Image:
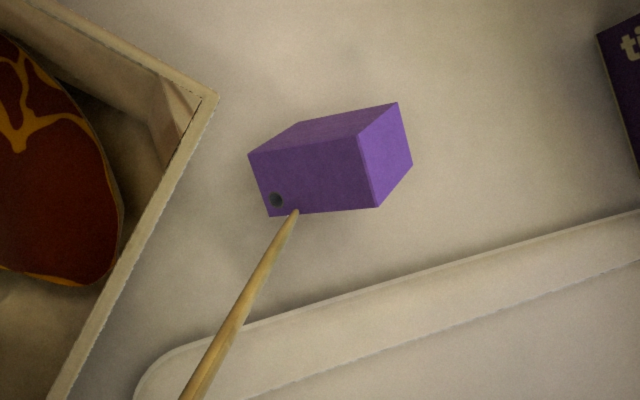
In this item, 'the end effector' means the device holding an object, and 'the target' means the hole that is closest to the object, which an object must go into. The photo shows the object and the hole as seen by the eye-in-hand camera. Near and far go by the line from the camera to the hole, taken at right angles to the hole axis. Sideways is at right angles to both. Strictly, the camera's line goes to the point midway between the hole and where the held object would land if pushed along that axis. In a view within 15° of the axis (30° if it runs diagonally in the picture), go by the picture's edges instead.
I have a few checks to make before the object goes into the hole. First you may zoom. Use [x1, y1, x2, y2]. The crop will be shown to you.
[240, 180, 350, 290]
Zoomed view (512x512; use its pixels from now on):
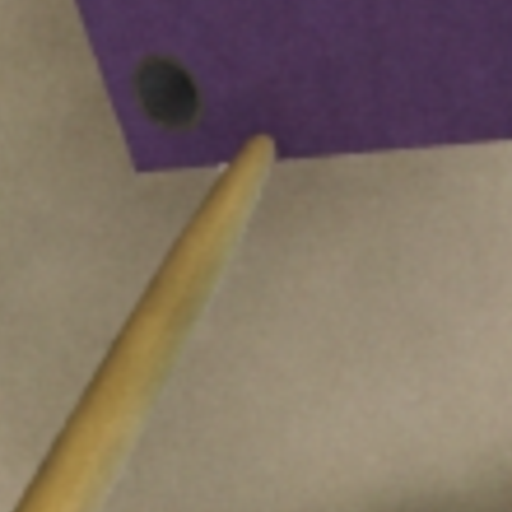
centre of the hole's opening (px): (167, 93)
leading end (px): (263, 143)
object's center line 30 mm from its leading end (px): (120, 399)
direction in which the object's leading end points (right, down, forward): [0.27, -0.53, 0.80]
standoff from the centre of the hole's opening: 1.9 mm
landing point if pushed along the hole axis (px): (276, 132)
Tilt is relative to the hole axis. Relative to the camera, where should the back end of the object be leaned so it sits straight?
Away from the camera
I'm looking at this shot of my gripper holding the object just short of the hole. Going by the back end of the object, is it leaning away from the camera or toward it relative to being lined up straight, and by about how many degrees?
Toward the camera, 3.0°
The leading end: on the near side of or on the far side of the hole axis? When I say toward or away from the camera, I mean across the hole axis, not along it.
near side
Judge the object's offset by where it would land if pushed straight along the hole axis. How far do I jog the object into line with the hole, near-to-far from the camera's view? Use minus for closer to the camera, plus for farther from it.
+5.6 mm
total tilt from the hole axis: 11.8 deg
